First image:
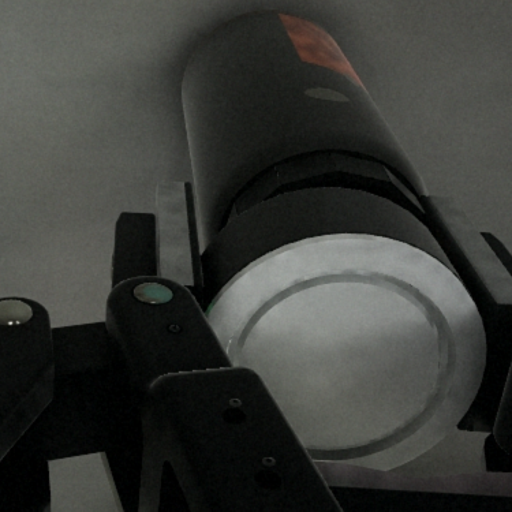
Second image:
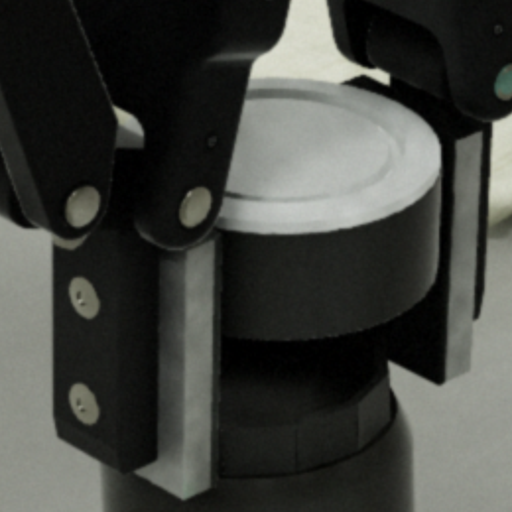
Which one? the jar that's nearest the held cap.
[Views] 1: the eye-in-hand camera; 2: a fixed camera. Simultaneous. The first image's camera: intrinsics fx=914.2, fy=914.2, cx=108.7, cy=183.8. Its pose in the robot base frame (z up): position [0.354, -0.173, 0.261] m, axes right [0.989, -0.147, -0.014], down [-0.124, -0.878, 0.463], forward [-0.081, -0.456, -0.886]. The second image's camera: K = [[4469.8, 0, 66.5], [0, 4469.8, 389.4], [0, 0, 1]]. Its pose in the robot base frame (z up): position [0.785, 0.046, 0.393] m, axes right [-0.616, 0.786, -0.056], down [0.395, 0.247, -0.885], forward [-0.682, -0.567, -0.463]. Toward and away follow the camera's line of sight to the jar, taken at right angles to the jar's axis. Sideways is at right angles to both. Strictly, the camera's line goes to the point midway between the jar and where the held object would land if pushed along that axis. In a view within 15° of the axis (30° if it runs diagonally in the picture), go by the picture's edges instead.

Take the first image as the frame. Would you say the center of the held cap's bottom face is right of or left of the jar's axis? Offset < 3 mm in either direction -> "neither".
left
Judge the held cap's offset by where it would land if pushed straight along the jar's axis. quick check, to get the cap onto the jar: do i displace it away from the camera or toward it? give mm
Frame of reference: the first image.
away from the camera, 2.1 mm
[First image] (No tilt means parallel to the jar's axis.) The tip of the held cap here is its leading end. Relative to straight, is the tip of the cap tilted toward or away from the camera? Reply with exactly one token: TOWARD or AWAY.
AWAY
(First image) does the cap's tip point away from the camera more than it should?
yes
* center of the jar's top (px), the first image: (328, 264)
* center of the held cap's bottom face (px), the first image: (317, 305)
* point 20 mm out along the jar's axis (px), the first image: (355, 336)
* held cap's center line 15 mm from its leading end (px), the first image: (335, 361)
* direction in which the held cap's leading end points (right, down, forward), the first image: [0.03, -0.41, 0.91]
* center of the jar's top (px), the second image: (252, 363)
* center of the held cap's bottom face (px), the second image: (275, 263)
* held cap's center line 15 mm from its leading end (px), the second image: (277, 158)
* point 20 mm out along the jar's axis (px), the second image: (246, 223)
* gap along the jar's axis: 12.8 mm
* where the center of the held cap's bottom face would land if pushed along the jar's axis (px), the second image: (278, 352)
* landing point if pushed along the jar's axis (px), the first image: (302, 262)
